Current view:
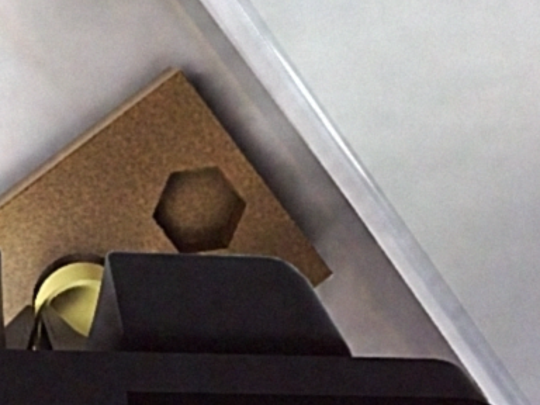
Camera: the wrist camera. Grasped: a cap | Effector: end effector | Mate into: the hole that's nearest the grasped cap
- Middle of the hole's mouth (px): (81, 301)
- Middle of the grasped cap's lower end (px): (83, 309)
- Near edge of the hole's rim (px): (75, 253)
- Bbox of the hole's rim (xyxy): [32, 252, 129, 348]
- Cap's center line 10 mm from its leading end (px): (85, 327)
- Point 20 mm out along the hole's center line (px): (85, 337)
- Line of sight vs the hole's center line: 29°
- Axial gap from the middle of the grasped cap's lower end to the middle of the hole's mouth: 9.2 mm
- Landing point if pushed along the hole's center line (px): (81, 294)
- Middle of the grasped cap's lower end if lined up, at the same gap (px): (83, 316)
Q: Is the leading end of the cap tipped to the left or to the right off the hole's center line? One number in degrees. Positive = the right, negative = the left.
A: 0
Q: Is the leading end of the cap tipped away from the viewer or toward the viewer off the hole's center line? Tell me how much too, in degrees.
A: Away, 2°
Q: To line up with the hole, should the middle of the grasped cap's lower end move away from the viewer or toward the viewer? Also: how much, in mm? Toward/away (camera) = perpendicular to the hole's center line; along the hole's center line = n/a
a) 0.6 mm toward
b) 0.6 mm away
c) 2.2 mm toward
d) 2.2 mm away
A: d
